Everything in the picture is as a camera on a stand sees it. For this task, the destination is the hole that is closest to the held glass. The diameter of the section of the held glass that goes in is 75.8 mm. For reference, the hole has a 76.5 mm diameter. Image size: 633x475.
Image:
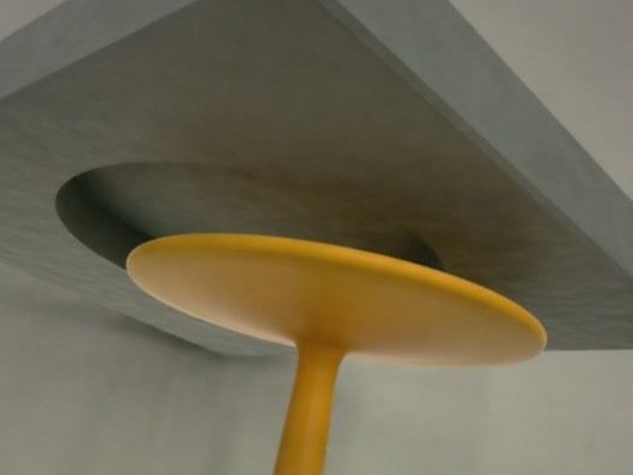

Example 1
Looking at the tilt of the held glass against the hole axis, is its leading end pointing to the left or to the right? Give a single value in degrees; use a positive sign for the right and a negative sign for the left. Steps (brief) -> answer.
Leading end at (328, 304)
20 mm back along its center line: (309, 413)
If it were straight, that would be at (310, 413)
The difference has a component of 1.1 px to the left
At about 5.72 px/mm, that's 1.1 / 5.72 = 0.2 mm
Its rear end leans asin(0.2 / 20) = 1° that way, so its leading end points to the right
Answer: 1

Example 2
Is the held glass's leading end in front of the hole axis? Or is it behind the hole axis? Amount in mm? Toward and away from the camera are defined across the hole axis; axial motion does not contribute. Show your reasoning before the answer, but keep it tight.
Leading end at (328, 304), hole at (246, 255)
Gap along the axis ≈ 8.5 mm
Pushed straight in, it lands at (335, 262)
Its miss has a component of 10.0 px toward the viewer
Scale that way ≈ 1.75 px/mm
Offset = 10.0 / 1.75 = 5.7 mm
Answer: In front, 5.7 mm

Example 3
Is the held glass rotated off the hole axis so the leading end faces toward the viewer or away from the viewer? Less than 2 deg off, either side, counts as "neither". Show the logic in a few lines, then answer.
If it were straight, the held glass would be seen about 73° from end-on
It's seen about 77° from end-on
Its rear end leans 77 - 73 = 4° away from the viewer, so its leading end points toward the viewer
Answer: Toward

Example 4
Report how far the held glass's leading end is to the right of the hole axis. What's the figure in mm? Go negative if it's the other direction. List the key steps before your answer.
Leading end at (328, 304), hole at (246, 255)
Gap along the axis ≈ 8.5 mm
Pushed straight in, it lands at (335, 262)
Its miss has a component of 89.1 px to the right
Scale that way ≈ 5.18 px/mm
Offset = 89.1 / 5.18 = 17.2 mm
Answer: 17.2

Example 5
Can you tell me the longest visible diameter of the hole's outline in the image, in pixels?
396 px

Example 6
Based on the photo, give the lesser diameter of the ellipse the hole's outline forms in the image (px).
135 px

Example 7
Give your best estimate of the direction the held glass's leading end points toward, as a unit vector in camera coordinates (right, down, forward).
[0.21, -0.92, 0.33]

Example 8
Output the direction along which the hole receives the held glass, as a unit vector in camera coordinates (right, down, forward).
[0.20, -0.90, 0.39]

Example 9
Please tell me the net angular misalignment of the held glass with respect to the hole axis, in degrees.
4 deg
